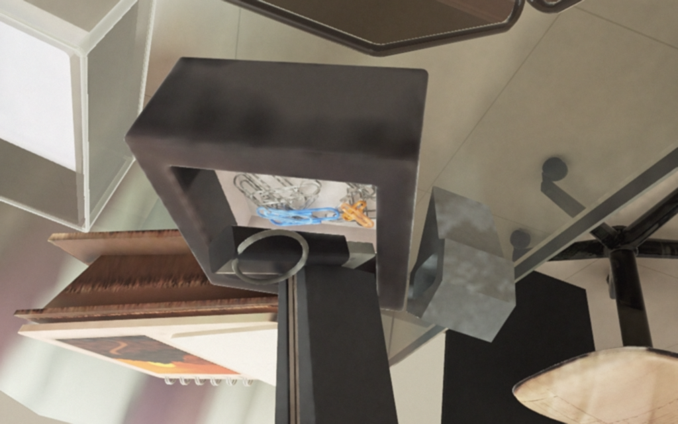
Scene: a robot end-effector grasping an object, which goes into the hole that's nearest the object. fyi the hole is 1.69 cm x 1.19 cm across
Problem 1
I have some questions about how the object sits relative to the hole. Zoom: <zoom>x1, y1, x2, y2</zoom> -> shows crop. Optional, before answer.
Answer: <zoom>120, 60, 460, 400</zoom>
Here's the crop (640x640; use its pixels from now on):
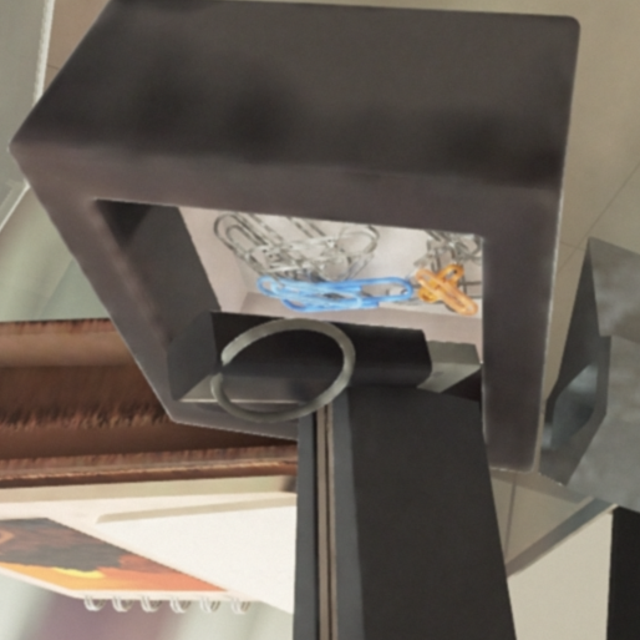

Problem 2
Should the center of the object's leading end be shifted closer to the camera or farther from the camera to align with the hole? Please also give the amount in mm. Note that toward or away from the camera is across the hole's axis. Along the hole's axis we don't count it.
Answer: Farther, 2.7 mm

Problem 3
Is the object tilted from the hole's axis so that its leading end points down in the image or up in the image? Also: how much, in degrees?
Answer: Up, 11°

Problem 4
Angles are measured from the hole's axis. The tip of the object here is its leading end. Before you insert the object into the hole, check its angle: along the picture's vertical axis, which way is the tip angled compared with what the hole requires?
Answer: Up

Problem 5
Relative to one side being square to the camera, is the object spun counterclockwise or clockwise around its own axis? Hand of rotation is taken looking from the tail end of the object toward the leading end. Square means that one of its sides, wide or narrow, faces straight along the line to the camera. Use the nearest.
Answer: Counterclockwise

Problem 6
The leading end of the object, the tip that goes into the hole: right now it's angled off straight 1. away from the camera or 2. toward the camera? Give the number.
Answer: 1

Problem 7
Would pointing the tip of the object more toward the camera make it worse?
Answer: No
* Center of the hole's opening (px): (573, 406)
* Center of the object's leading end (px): (454, 369)
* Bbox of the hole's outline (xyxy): [549, 355, 598, 456]
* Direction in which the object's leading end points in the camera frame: [0.76, 0.10, 0.64]
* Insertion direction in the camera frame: [0.94, 0.33, 0.13]
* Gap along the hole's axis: 22.4 mm
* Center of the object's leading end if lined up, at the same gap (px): (452, 366)
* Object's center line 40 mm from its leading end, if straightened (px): (221, 290)
